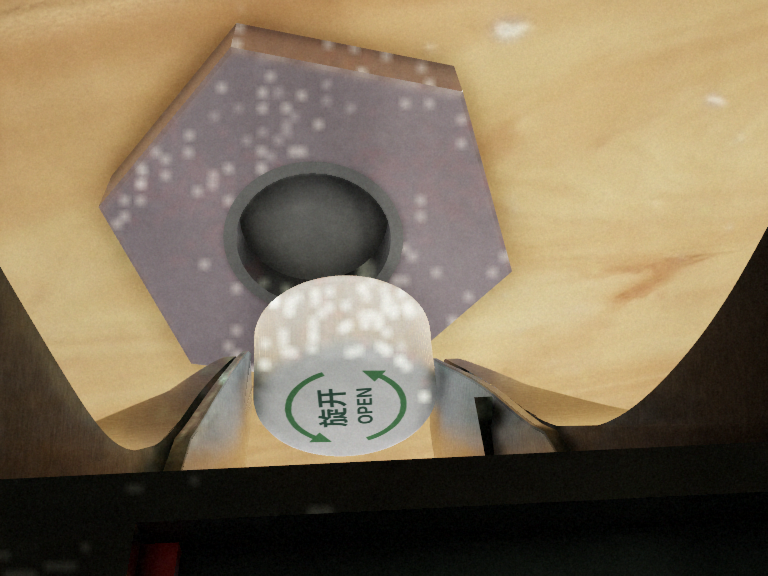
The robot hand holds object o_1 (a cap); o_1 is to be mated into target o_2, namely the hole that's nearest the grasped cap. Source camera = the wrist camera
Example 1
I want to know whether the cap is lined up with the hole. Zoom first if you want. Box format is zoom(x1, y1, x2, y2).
zoom(170, 140, 540, 510)
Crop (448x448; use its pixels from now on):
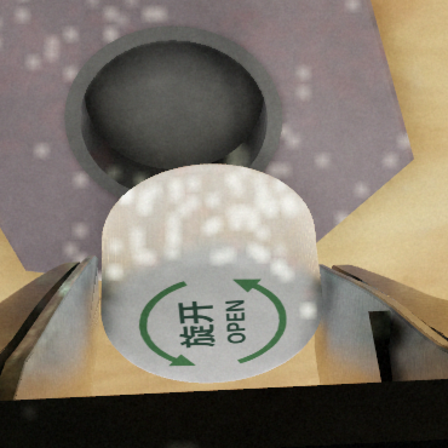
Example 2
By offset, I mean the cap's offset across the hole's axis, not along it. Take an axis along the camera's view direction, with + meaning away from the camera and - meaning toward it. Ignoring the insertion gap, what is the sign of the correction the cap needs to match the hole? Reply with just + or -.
+
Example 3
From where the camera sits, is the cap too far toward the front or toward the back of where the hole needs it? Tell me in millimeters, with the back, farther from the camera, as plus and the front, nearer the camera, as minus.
-0.7 mm
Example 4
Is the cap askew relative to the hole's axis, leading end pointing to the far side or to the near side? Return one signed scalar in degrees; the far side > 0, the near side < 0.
-9
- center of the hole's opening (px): (174, 123)
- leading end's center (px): (209, 240)
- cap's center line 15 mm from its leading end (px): (213, 323)
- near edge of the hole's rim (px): (172, 40)
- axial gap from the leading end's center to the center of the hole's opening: 32.4 mm
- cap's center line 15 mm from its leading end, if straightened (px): (211, 311)
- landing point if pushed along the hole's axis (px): (205, 120)
